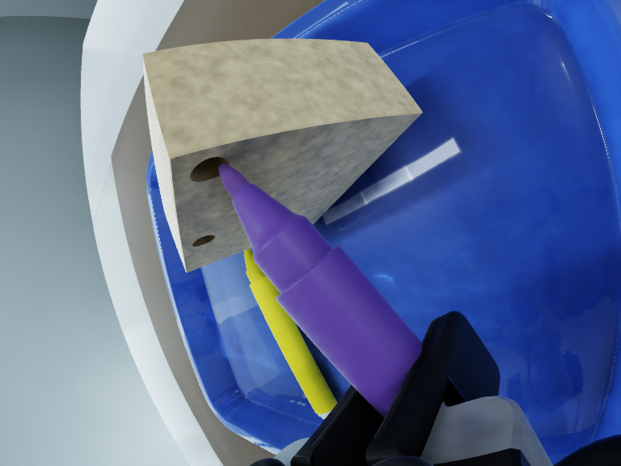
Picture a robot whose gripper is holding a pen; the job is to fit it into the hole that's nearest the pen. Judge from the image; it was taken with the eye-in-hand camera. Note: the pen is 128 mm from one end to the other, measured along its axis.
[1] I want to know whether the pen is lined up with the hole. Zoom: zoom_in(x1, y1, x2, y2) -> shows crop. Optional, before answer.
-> zoom_in(160, 110, 360, 310)
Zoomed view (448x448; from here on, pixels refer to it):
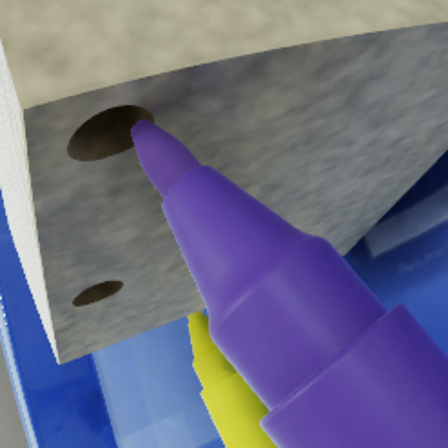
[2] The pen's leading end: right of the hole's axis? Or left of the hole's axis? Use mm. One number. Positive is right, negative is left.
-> 2.5
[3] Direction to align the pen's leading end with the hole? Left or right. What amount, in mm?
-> Left, 2.5 mm
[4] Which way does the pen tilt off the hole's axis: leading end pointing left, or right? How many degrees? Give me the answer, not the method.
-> Left, 14 degrees
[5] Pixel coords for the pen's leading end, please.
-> [136, 122]
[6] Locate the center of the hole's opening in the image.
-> [111, 134]
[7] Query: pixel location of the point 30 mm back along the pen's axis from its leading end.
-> [351, 383]
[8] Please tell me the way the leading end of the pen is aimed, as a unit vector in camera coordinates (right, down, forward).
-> [-0.65, -0.76, 0.10]
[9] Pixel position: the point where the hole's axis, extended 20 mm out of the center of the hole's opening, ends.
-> [195, 333]
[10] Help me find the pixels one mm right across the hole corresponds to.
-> 10.9
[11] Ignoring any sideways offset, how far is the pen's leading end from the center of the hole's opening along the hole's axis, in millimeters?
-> 0.2 mm
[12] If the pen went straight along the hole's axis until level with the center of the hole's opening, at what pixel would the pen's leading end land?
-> [135, 120]
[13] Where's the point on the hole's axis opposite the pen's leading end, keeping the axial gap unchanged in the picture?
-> [111, 136]
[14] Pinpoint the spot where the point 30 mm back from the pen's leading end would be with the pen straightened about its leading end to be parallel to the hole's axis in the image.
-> [276, 432]
